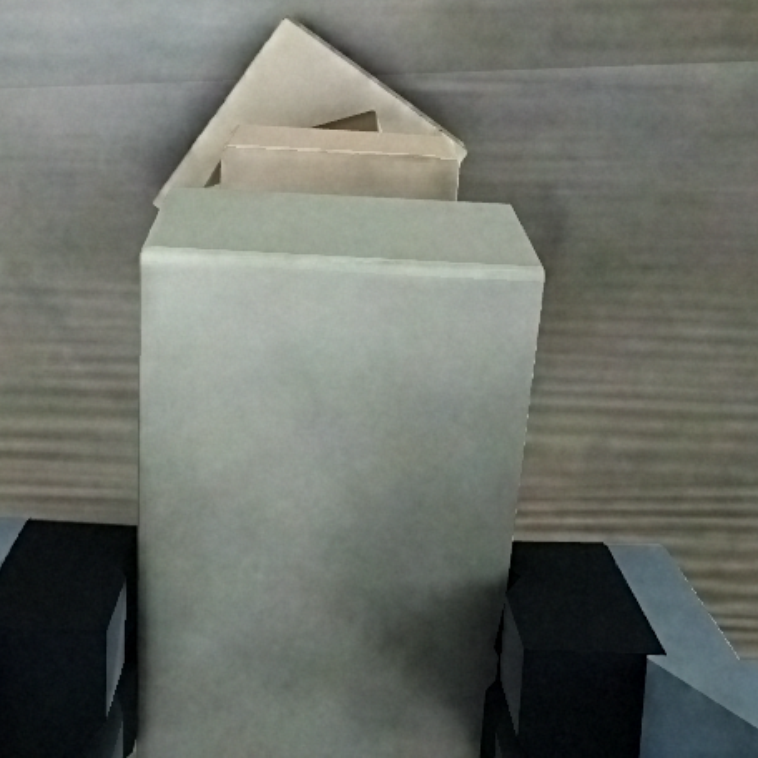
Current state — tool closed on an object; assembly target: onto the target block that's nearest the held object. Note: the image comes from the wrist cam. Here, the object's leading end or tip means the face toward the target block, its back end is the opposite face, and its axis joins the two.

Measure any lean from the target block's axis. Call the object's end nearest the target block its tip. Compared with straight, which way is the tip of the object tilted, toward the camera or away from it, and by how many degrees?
Toward the camera, 6°

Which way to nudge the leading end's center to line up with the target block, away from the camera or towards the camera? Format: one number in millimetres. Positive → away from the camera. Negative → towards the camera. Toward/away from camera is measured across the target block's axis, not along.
4

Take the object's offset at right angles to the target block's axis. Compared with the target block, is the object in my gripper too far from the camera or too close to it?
It's too close to the camera.

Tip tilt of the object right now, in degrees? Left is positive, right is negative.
+2°
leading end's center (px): [320, 504]
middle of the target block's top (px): [325, 394]
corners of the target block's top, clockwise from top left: [217, 141], [464, 156], [425, 628], [199, 611]
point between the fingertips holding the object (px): [312, 600]
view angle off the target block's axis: 25°
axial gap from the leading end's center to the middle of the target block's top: 32 mm
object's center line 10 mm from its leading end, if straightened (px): [316, 571]
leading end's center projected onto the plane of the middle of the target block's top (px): [326, 364]
